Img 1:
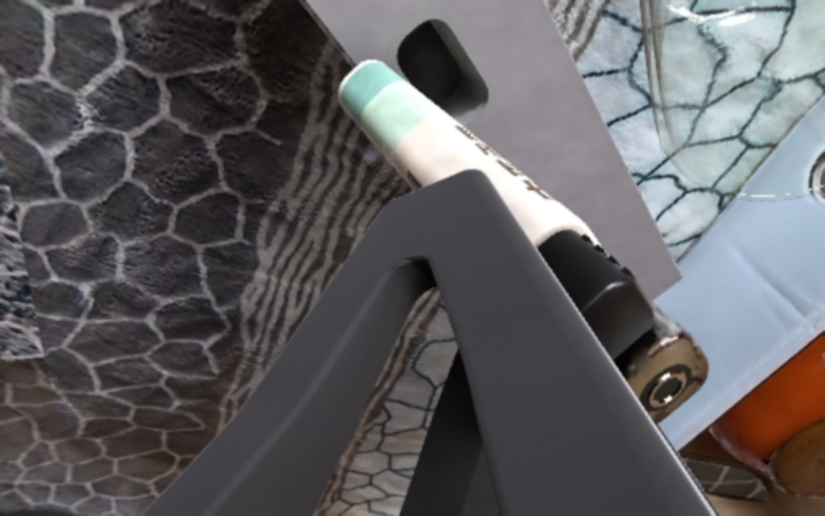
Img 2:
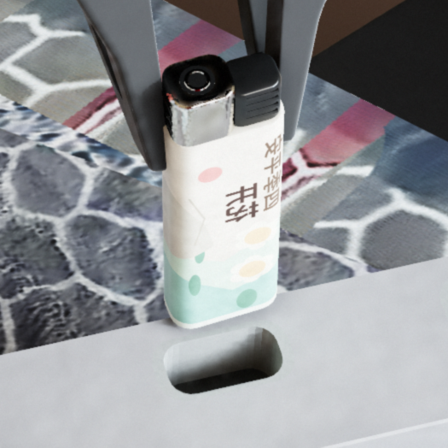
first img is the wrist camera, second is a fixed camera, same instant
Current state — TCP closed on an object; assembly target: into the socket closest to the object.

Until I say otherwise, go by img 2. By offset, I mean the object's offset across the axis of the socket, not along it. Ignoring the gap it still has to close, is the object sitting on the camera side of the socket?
No
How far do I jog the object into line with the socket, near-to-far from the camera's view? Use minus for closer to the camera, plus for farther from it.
-14.5 mm
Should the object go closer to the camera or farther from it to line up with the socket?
Closer
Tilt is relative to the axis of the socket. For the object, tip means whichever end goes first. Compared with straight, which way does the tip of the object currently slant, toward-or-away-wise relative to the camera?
Away from the camera
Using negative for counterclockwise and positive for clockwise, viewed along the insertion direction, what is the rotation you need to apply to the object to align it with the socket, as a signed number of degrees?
+3°
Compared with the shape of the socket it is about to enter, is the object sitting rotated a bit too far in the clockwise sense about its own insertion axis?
No
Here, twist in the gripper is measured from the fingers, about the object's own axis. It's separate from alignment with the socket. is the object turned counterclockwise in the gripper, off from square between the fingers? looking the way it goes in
yes
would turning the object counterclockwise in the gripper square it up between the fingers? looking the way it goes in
no
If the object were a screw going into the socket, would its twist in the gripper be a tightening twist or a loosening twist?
It would be a loosening twist of 3 degrees.
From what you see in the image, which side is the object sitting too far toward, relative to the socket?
The left
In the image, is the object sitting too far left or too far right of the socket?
Left
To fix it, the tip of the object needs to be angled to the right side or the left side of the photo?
It needs to be angled to the left side.
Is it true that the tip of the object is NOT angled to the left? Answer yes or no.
yes
